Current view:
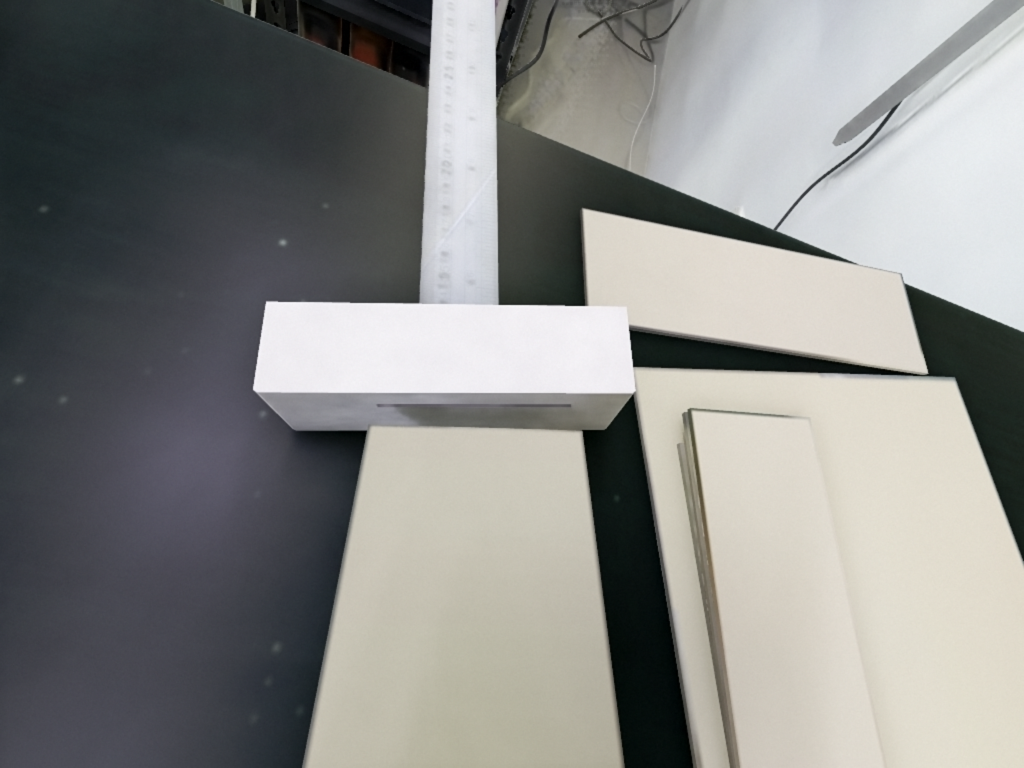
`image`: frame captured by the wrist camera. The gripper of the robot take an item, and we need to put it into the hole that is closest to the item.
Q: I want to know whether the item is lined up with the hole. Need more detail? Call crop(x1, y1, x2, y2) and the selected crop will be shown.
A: crop(240, 268, 740, 768)
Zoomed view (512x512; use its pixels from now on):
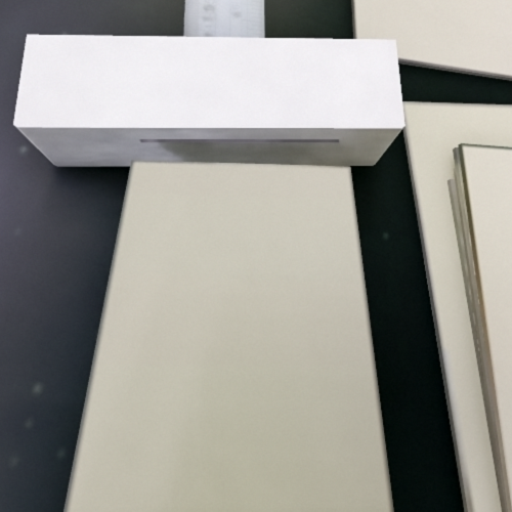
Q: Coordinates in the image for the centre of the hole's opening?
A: (241, 141)
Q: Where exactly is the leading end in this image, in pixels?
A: (242, 165)
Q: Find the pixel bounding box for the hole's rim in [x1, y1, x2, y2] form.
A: [139, 139, 340, 142]
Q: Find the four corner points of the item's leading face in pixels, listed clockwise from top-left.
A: (131, 159), (350, 166), (349, 171), (132, 164)
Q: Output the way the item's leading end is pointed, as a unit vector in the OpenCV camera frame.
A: [-0.02, -0.74, 0.67]
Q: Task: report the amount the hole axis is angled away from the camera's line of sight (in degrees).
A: 71°
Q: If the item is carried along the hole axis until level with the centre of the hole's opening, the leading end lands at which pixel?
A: (242, 125)
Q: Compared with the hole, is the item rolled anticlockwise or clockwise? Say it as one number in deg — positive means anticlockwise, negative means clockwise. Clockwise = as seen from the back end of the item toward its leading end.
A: -1
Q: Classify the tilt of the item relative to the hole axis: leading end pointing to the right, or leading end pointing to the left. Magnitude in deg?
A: Right, 1°
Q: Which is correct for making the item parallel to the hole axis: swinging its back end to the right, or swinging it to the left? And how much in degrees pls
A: Right, 1°
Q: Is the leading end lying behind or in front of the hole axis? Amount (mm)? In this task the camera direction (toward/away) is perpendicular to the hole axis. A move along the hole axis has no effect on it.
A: In front, 11.6 mm
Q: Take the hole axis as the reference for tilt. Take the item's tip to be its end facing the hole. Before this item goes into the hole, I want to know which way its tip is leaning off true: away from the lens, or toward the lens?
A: Away from the lens
